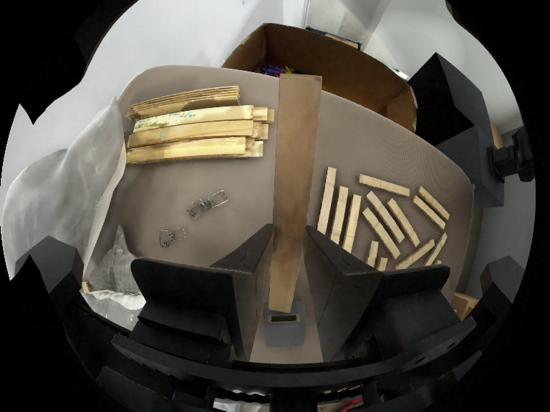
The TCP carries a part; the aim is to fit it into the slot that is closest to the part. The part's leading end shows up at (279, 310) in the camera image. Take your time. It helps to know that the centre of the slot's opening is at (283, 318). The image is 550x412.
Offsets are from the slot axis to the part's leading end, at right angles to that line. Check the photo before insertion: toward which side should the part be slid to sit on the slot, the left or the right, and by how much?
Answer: The right, 4.0 mm
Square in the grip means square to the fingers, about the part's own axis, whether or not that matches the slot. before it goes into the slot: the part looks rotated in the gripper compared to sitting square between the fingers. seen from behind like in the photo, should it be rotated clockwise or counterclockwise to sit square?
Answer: counterclockwise
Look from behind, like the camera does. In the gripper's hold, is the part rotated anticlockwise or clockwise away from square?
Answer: It's rotated clockwise by 9 degrees.
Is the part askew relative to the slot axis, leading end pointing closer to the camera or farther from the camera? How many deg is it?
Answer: farther, 5 degrees
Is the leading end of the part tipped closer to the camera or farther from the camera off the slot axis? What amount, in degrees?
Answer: farther, 5 degrees
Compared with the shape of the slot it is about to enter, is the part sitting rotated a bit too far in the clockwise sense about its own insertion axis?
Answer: Yes
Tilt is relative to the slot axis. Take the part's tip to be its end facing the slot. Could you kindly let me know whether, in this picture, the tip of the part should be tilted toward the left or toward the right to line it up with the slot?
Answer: The tip should be tilted toward the right.
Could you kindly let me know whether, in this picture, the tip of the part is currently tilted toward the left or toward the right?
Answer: The tip is tilted toward the left.
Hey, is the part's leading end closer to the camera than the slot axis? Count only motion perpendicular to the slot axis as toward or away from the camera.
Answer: no
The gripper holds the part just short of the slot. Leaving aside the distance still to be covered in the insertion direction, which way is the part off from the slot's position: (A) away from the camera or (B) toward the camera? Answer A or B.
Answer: A
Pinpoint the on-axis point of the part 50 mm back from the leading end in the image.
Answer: (283, 273)
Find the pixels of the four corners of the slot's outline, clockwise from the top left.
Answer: (271, 316), (296, 315), (297, 320), (271, 321)
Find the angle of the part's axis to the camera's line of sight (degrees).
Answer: 31 degrees
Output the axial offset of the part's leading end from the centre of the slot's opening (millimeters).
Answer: 9.5 mm
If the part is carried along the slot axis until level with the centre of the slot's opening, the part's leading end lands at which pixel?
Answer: (279, 316)
